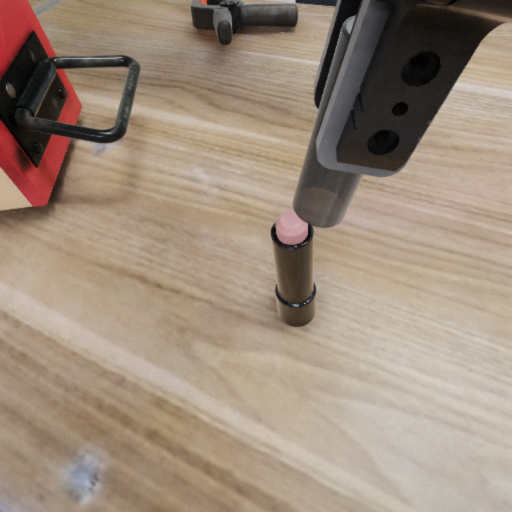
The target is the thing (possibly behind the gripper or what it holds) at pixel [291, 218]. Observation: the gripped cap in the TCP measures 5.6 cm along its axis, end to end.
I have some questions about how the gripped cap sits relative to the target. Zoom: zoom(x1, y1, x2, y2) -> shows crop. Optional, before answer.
zoom(250, 130, 400, 280)
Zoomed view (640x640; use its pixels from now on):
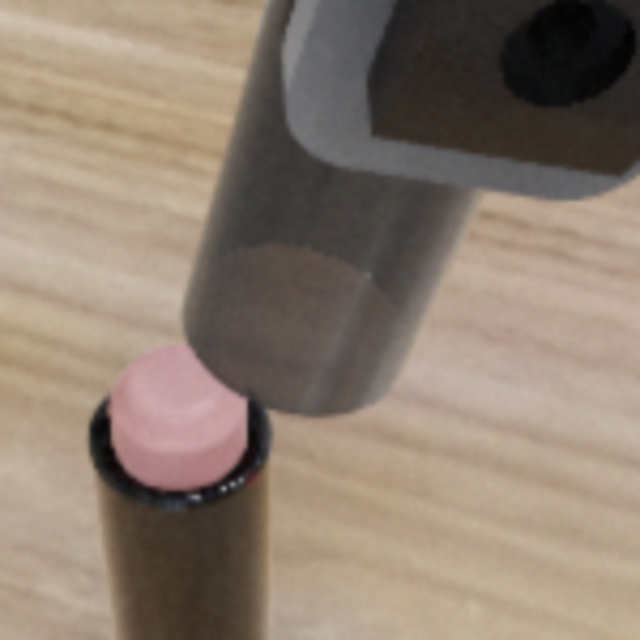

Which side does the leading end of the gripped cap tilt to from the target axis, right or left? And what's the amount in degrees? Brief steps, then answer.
Leading end at (296, 326)
10 mm back along its center line: (329, 236)
If it were straight, that would be at (298, 234)
The difference has a component of 30.9 px right
At about 13.61 px/mm, that's 30.9 / 13.61 = 2.3 mm
Its tail end leans asin(2.3 / 10) = 13° that way, so its leading end points left
Answer: left, 13°
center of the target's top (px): (176, 378)
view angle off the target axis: 42°
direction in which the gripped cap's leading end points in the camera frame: [-0.11, 0.57, 0.81]
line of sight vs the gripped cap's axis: 45°
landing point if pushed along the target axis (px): (294, 369)
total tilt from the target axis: 13°
